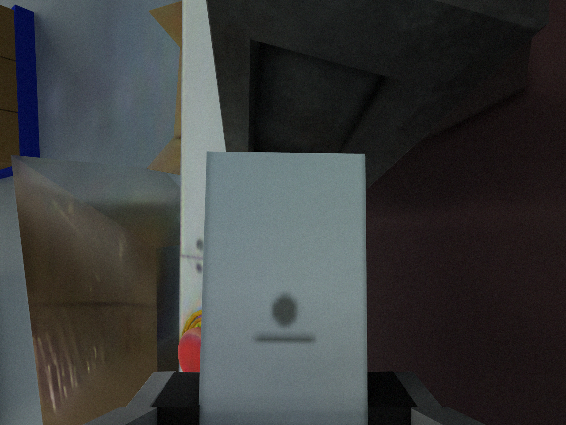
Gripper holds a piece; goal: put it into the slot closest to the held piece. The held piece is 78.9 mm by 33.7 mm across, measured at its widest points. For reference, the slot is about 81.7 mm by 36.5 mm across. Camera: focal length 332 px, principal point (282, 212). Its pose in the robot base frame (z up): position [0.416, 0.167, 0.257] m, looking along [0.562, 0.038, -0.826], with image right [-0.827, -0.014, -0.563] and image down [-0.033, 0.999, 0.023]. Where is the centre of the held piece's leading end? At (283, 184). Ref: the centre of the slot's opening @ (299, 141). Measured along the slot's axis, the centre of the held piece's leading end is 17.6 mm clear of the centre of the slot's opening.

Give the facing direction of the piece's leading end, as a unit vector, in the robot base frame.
[0.07, -0.99, -0.10]

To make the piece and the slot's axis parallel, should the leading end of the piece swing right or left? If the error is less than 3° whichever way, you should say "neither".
right

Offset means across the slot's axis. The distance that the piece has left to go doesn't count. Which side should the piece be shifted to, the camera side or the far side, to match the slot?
The far side, 2 mm.

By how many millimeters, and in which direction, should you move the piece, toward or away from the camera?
2 mm away from the camera

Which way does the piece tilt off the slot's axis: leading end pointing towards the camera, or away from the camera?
towards

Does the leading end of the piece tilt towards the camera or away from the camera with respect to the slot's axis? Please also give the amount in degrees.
towards, 11°

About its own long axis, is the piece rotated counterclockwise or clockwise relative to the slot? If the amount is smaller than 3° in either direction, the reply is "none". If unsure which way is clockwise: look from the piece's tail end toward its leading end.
counterclockwise

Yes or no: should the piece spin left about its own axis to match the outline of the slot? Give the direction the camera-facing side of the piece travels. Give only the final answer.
no

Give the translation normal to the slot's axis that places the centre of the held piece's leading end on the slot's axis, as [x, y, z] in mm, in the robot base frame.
[-0.3, 0.9, -2.3]

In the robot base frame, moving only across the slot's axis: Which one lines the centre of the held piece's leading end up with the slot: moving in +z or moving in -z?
-z

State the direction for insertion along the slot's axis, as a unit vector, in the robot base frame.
[0.00, -0.93, -0.37]
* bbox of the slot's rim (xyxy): [247, 39, 401, 190]
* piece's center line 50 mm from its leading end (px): (282, 339)
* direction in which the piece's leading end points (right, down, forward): [0.01, -1.00, 0.08]
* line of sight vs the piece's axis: 80°
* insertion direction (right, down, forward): [0.22, -0.94, 0.27]
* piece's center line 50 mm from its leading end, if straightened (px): (245, 341)
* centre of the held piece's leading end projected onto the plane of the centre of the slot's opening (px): (295, 137)
